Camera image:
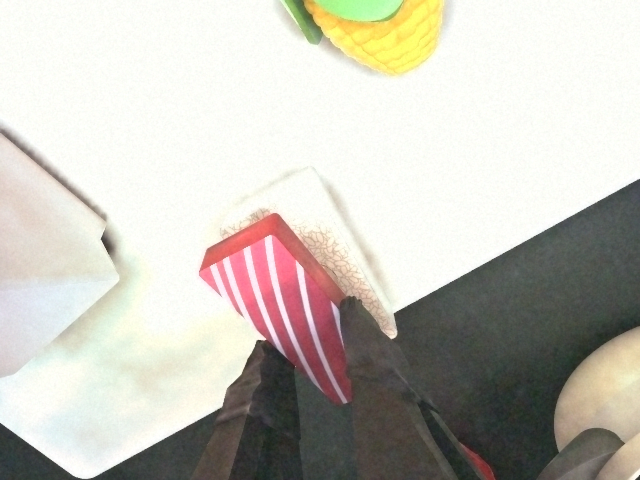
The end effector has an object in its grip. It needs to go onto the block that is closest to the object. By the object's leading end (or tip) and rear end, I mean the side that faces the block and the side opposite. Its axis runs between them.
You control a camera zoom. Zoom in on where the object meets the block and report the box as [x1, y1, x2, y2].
[80, 40, 470, 430]
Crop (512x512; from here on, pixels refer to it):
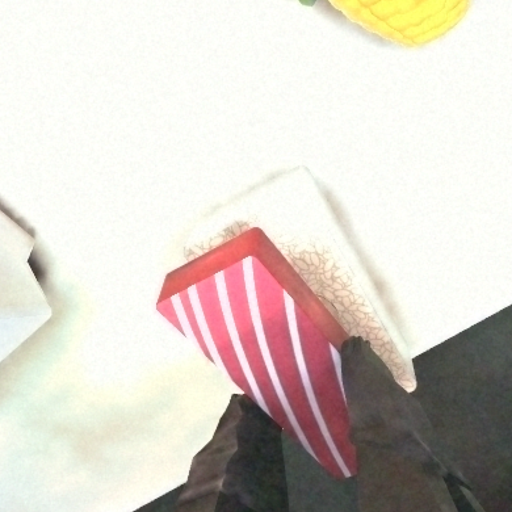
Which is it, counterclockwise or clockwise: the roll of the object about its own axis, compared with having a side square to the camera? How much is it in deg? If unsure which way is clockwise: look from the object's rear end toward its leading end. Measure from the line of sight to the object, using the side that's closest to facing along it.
counterclockwise, 34.0°
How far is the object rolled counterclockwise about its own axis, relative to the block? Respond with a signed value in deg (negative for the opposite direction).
2.9
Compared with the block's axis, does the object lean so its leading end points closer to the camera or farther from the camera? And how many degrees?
closer, 11.9°
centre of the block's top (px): [306, 323]
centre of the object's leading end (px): [304, 353]
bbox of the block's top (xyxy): [177, 185, 421, 435]
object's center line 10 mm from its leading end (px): [303, 384]
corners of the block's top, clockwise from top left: [177, 250], [301, 185], [421, 389], [309, 435]
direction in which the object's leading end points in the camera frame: [0.01, -0.61, 0.79]
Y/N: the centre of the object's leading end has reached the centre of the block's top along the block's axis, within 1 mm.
no
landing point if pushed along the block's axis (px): [306, 324]
